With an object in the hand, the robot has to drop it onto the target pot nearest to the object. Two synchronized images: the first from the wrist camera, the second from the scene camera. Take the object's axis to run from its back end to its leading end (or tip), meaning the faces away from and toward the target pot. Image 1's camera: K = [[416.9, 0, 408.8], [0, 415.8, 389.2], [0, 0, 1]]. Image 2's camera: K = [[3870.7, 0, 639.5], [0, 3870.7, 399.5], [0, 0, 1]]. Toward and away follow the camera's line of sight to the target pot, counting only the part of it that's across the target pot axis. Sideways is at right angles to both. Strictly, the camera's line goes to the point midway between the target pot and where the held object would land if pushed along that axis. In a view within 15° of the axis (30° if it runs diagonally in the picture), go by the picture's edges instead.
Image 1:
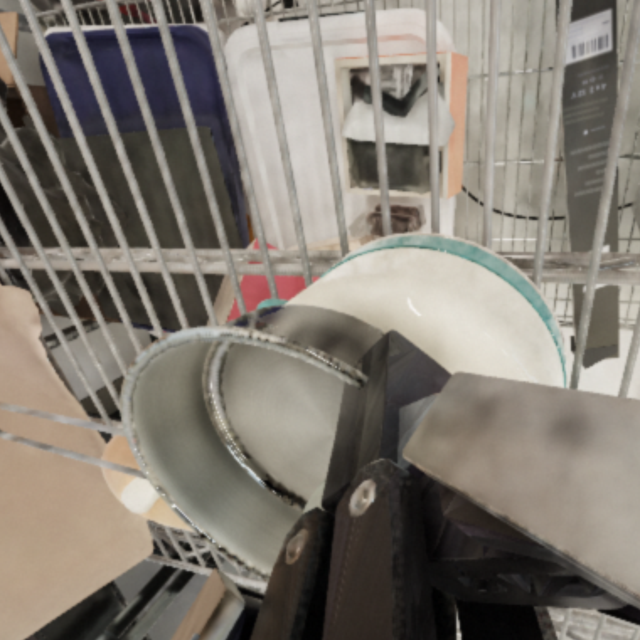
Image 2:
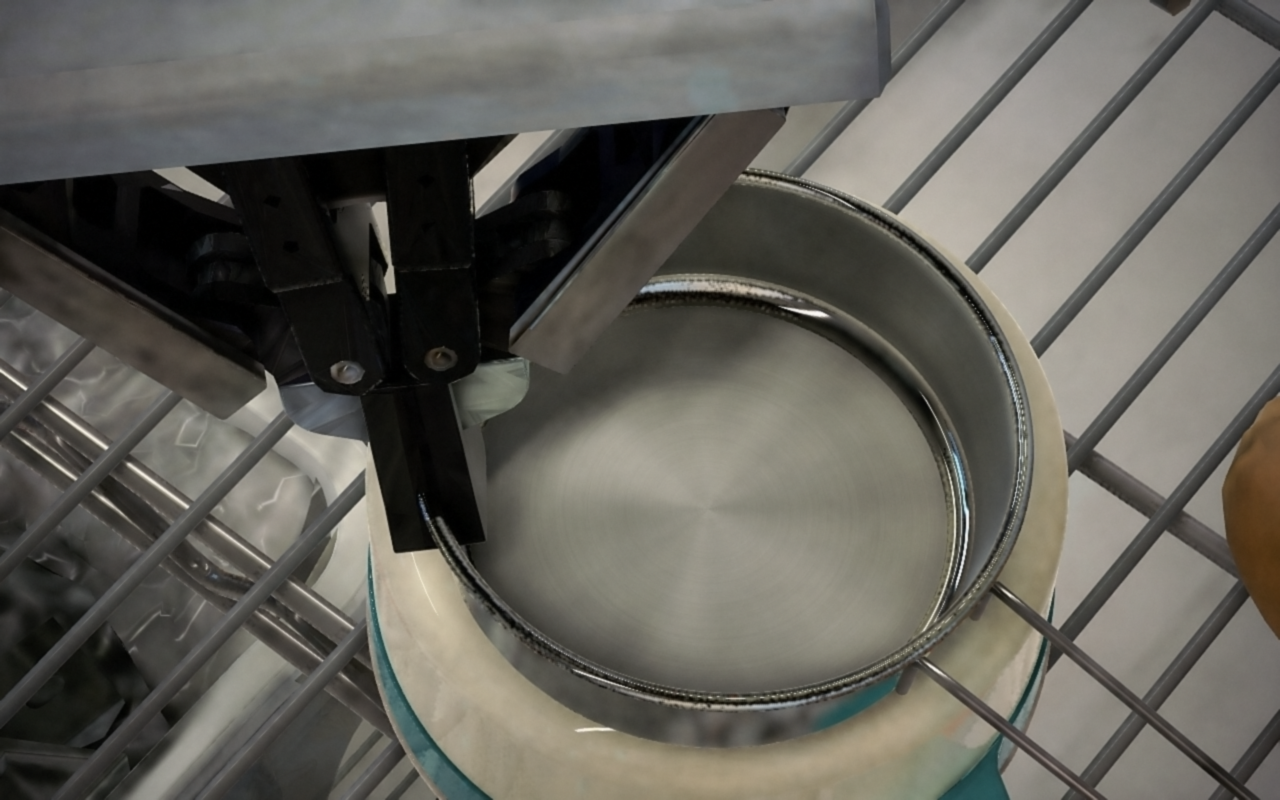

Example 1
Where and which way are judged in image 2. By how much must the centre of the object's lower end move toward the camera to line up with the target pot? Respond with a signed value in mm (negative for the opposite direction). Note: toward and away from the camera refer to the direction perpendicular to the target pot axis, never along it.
-20.9
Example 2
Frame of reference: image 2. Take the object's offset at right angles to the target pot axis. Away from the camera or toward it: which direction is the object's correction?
Away from the camera.
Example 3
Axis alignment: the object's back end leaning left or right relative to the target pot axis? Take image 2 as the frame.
right
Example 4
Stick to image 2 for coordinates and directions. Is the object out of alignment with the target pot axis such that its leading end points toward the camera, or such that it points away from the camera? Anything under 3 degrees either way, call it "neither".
neither
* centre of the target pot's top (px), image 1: [386, 451]
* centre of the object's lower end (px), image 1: [335, 431]
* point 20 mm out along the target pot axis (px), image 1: [367, 491]
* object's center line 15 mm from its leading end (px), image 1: [312, 464]
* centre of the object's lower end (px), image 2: [707, 513]
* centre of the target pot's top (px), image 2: [719, 444]
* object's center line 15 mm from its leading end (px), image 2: [714, 468]
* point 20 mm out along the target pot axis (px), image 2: [723, 385]
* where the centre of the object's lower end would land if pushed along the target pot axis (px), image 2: [704, 552]
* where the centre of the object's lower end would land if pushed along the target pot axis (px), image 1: [352, 406]
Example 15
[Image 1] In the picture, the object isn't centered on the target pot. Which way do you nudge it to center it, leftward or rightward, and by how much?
Rightward, 18.3 mm
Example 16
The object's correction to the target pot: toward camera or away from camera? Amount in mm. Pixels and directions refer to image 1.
Away from camera, 10.2 mm.
